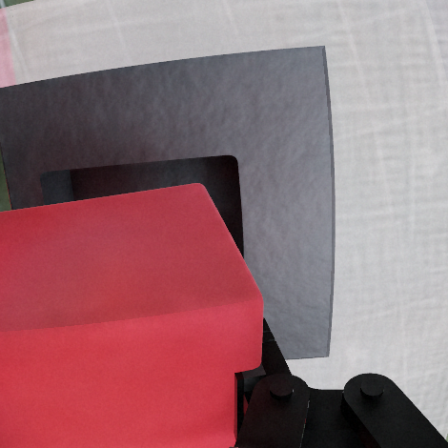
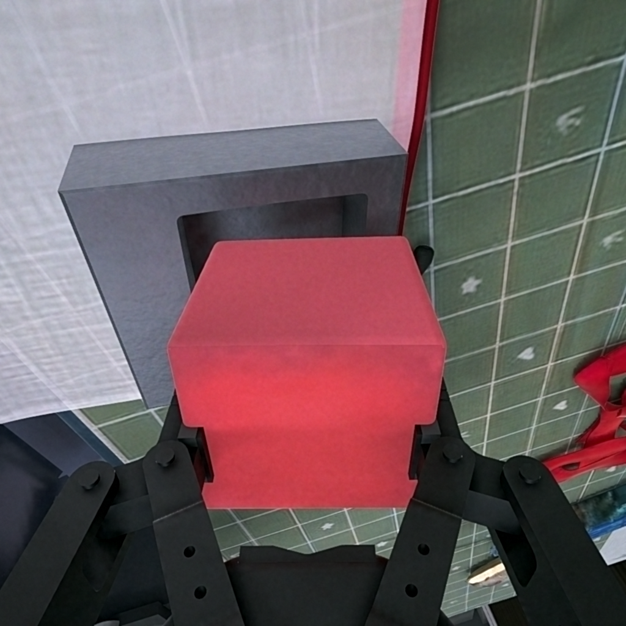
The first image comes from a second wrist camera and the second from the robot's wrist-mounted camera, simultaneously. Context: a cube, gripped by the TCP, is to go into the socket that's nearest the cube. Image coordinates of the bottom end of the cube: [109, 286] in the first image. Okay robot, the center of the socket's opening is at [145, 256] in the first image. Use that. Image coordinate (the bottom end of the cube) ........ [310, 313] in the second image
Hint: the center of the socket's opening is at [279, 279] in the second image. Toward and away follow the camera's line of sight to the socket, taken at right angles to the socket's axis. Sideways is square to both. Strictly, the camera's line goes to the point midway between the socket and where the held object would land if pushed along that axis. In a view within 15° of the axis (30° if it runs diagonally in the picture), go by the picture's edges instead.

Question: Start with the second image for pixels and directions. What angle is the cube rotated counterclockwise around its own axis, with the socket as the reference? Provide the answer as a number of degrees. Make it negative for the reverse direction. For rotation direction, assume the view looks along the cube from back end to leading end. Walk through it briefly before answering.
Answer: Across its leading end, its midline runs from [223, 315] to [398, 312]
Matched to the socket, that would run from [223, 315] to [398, 312]
So it's rolled about 0°
So: 0

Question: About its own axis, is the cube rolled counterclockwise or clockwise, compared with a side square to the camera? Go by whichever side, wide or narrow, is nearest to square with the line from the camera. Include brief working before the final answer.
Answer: Across its leading end, its midline runs from [223, 315] to [398, 312]
Square to the camera, that would run from [223, 312] to [397, 314]
So it's rolled about 2° counterclockwise
So: Counterclockwise

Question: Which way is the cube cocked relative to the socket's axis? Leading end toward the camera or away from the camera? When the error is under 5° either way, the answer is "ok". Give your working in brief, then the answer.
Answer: If it were straight, the cube would be seen about 44° from end-on
It's seen about 34° from end-on
Its back end leans 44 - 34 = 10° toward the camera, so its leading end points away from the camera
So: Away
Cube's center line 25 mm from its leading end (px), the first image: [109, 330]
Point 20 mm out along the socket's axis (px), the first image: [135, 278]
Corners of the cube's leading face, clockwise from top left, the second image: [211, 237], [406, 234], [391, 376], [233, 378]
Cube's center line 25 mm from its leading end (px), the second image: [310, 352]
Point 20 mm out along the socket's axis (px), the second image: [287, 308]
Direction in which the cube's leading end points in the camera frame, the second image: [0.00, -0.56, 0.83]
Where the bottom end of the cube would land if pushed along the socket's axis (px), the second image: [297, 276]
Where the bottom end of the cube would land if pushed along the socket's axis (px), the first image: [124, 258]
